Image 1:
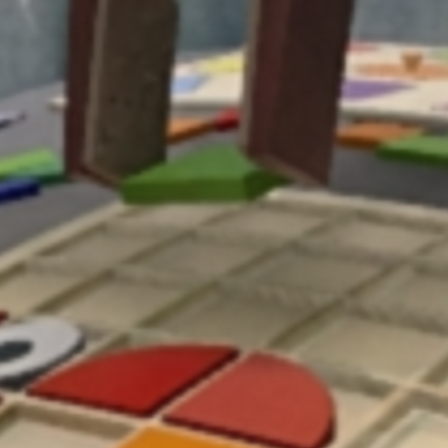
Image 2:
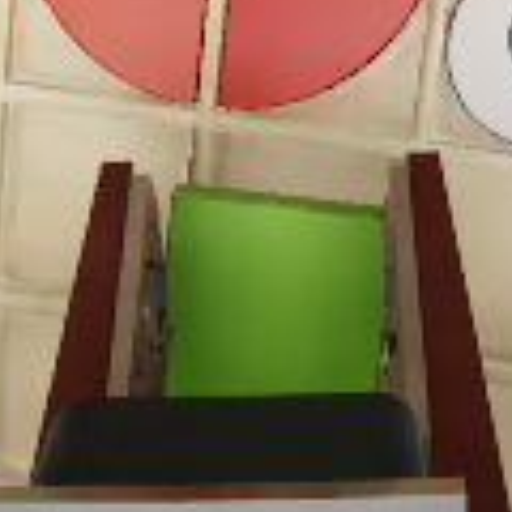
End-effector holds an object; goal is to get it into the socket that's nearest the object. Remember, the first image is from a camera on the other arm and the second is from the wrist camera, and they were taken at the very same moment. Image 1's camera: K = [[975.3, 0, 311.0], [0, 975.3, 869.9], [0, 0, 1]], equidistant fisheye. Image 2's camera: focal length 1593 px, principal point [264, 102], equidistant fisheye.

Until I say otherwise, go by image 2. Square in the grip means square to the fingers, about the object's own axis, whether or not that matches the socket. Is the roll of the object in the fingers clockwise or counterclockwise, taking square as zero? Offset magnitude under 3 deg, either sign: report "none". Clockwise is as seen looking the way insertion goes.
clockwise

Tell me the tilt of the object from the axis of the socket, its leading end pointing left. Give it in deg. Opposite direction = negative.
4

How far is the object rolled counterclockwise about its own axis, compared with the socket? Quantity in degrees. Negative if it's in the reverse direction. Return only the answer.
0
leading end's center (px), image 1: [227, 183]
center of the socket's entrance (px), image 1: [237, 309]
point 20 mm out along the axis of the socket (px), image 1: [229, 210]
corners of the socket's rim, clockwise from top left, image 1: [136, 326], [222, 279], [337, 296], [256, 346]
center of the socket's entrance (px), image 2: [296, 243]
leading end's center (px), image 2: [274, 302]
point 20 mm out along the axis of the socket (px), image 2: [279, 288]
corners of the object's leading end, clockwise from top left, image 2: [175, 181], [399, 208], [370, 416], [154, 391]
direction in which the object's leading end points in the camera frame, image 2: [0.04, -0.19, 0.98]
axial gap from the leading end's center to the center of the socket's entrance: 25.1 mm
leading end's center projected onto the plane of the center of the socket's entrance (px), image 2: [295, 244]
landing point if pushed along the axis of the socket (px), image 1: [238, 309]

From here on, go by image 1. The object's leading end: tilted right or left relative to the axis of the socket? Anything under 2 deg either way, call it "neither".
right

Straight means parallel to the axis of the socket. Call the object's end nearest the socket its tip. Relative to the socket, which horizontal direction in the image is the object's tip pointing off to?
Right
